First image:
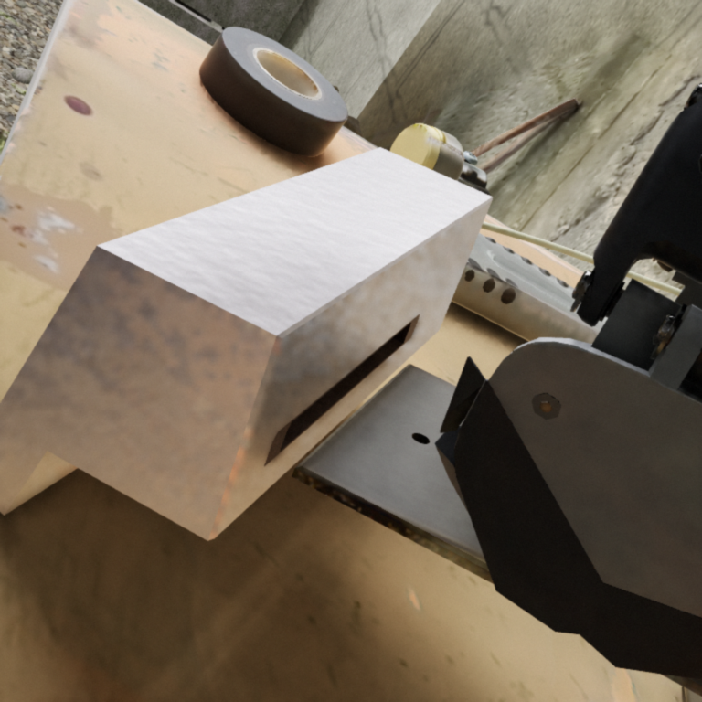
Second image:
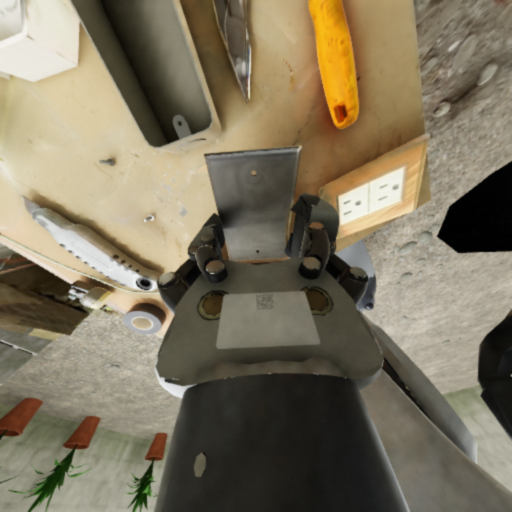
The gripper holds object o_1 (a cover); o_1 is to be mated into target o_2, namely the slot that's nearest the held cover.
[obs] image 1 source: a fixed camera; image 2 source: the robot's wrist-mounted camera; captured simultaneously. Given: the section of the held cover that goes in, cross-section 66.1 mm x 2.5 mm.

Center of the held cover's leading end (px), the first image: (357, 411)
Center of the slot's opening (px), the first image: (354, 377)
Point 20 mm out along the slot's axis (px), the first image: (439, 420)
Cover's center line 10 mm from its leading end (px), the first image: (399, 432)
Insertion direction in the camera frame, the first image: [-0.87, -0.43, 0.22]
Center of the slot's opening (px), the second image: (255, 265)
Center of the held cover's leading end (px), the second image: (257, 259)
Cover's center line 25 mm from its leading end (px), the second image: (257, 243)
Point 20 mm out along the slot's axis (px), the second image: (255, 253)
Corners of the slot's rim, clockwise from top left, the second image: (226, 265), (284, 261), (285, 265), (226, 269)
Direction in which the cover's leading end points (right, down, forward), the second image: [0.03, 0.69, 0.72]
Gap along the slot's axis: 4 mm
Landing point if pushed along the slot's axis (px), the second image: (257, 261)
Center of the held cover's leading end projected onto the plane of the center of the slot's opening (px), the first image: (341, 403)
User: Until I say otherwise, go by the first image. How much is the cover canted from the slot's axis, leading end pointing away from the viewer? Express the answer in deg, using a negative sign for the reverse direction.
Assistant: 0
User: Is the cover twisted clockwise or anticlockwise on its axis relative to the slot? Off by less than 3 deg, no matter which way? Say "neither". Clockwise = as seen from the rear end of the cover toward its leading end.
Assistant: neither
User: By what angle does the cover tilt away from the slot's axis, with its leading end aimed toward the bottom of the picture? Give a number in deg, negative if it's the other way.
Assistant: 0
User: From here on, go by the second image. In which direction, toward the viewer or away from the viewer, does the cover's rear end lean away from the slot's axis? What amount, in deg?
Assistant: 0 deg
